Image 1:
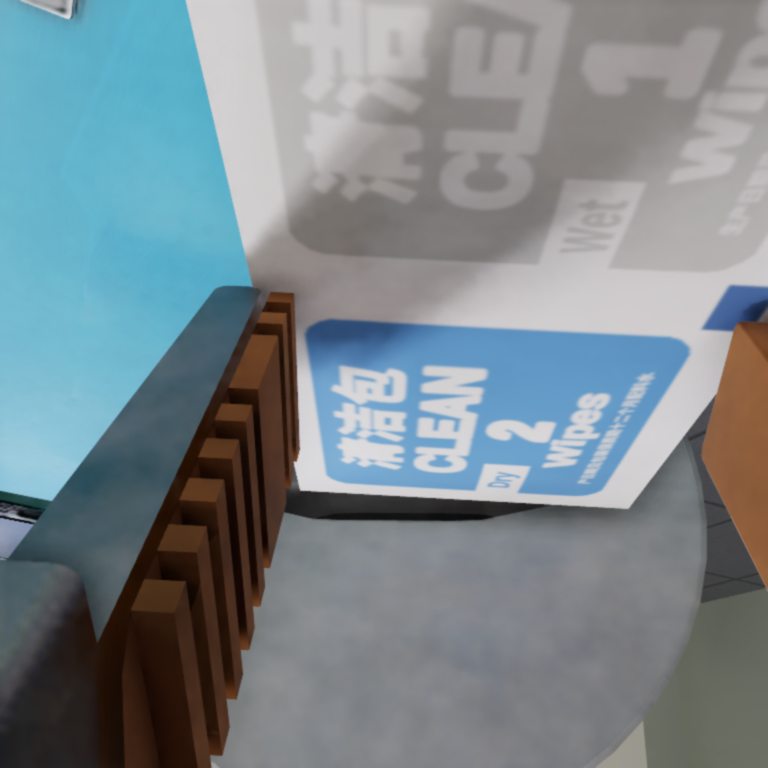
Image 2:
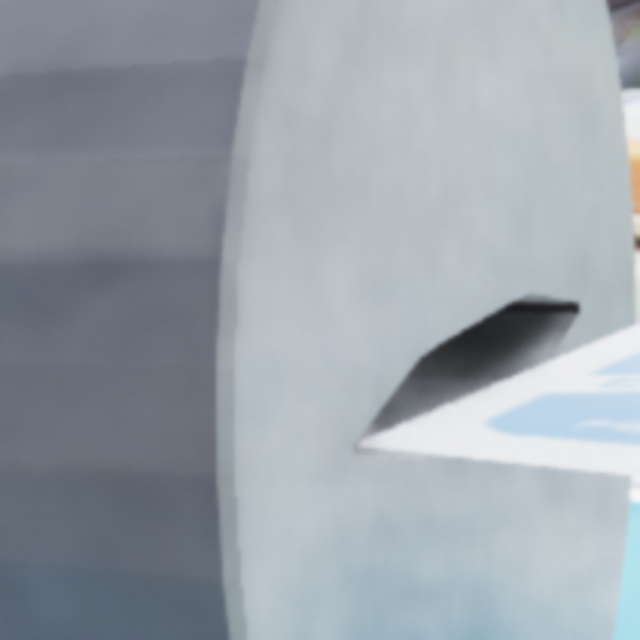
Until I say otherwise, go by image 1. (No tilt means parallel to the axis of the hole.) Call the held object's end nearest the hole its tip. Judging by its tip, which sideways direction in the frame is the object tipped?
Left
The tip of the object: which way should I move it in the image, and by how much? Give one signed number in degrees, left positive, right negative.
-8.2°
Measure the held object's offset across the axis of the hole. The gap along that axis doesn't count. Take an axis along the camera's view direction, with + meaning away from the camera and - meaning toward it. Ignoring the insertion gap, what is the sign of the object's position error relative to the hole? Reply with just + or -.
-
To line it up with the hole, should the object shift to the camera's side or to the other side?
the other side
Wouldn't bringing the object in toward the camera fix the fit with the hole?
No
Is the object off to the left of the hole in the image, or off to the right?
It's off to the right.
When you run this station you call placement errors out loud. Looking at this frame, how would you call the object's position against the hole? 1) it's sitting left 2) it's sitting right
2
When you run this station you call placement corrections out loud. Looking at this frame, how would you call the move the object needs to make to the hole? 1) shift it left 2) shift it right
1
